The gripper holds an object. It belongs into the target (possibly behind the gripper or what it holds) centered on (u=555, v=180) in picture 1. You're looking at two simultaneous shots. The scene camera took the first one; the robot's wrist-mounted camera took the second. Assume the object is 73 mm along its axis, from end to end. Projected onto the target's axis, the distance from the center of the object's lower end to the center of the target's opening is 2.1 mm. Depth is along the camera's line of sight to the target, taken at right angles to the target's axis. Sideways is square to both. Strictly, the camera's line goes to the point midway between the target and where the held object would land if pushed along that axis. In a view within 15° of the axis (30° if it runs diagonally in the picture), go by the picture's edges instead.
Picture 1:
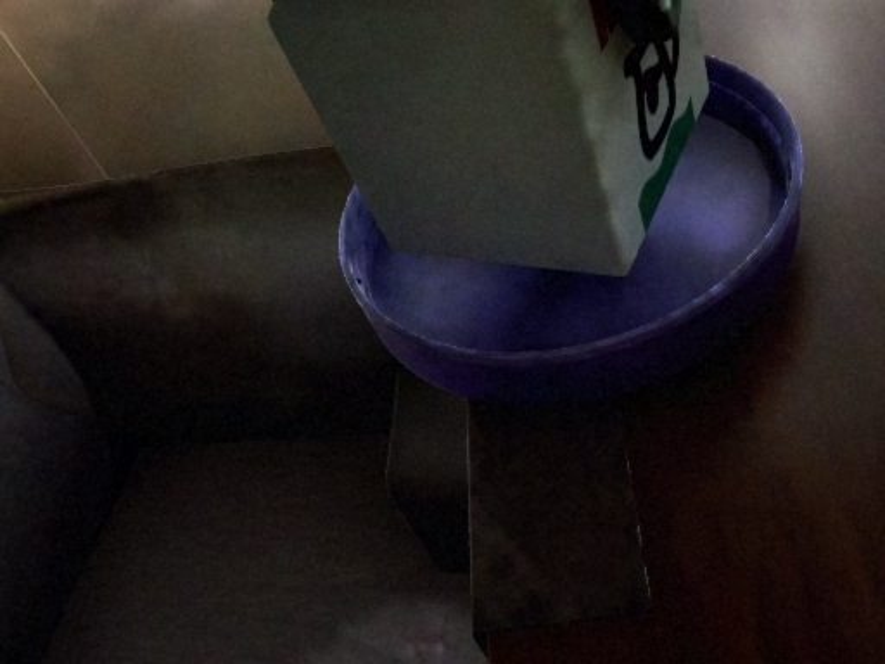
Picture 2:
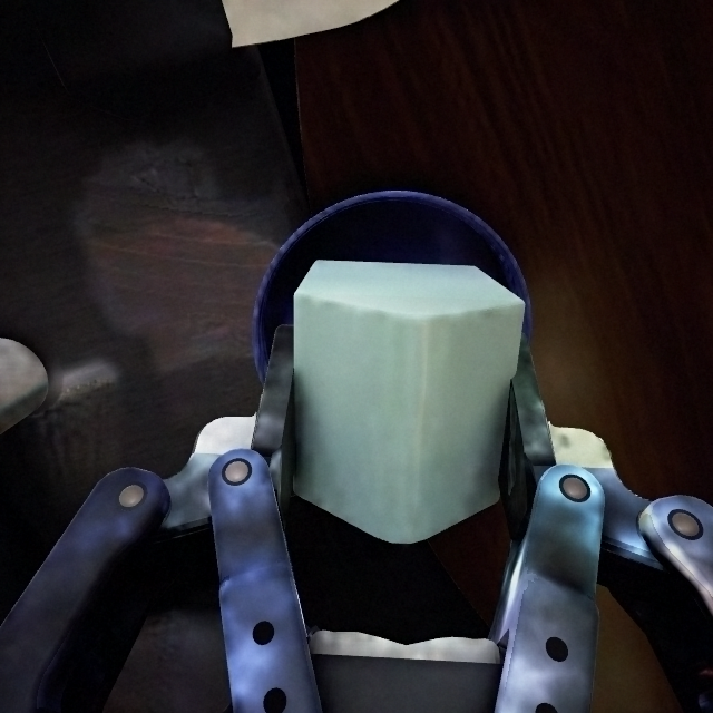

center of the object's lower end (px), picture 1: [549, 173]
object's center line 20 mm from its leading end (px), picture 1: [522, 93]
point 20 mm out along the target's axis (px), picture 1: [534, 99]
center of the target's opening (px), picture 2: [392, 337]
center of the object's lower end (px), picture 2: [390, 339]
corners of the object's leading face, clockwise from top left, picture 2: [314, 259], [476, 265], [460, 413], [312, 407]
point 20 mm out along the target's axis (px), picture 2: [398, 353]
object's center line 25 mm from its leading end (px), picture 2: [394, 363]
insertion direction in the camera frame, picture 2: [-0.03, -0.28, 0.96]
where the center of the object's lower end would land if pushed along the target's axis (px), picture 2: [390, 338]
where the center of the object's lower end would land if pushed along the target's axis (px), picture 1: [551, 181]
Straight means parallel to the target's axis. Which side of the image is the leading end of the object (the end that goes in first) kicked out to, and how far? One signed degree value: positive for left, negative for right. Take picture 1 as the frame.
-3.1°
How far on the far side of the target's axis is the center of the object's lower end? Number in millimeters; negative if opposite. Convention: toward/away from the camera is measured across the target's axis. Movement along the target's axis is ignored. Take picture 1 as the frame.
0.1
